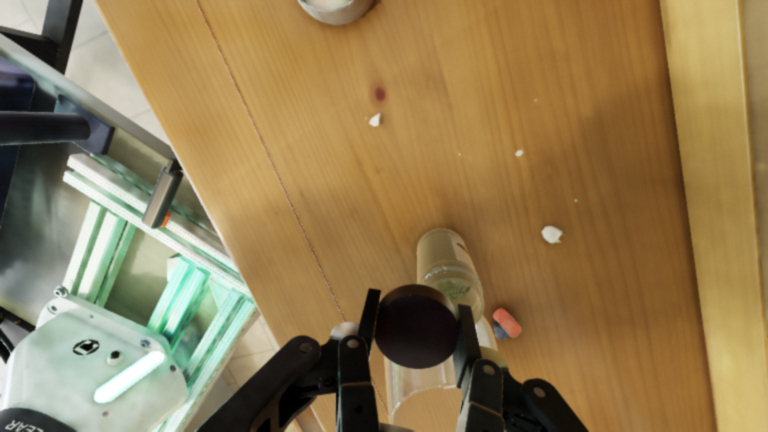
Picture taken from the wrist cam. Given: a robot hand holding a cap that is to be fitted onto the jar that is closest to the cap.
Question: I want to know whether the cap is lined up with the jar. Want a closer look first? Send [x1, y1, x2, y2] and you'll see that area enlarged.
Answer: [300, 190, 520, 410]
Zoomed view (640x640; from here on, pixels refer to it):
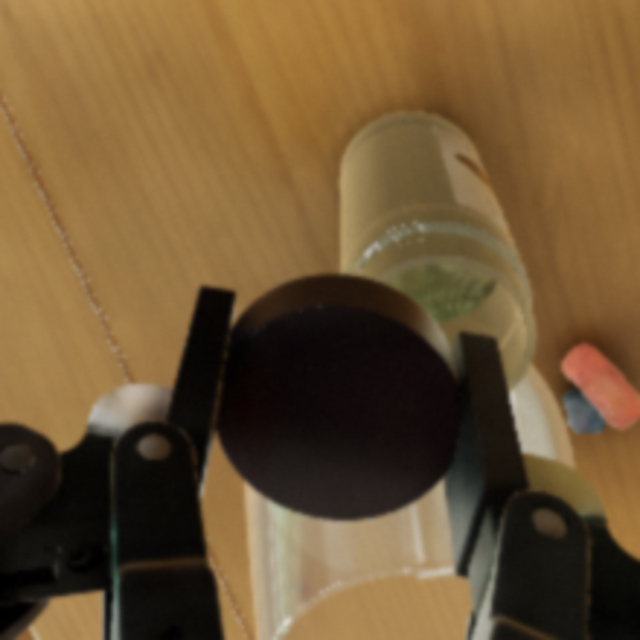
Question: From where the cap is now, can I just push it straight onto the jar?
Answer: No. Move the cap 21 mm right and 5 mm to the far side. Then guide it straight on.
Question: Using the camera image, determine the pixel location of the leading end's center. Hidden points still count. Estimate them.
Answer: (336, 378)
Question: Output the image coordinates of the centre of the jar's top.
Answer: (441, 338)
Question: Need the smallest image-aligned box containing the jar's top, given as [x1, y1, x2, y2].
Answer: [349, 256, 534, 415]
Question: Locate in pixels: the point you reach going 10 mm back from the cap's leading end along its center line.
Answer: (336, 412)
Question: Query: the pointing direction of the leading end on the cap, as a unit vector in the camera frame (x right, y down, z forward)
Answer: [0.10, -0.27, 0.96]
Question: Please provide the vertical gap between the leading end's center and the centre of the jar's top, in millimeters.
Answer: 19 mm
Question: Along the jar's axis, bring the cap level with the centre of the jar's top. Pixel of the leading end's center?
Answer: (336, 321)
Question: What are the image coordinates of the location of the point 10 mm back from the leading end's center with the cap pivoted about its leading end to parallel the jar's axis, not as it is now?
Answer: (336, 413)
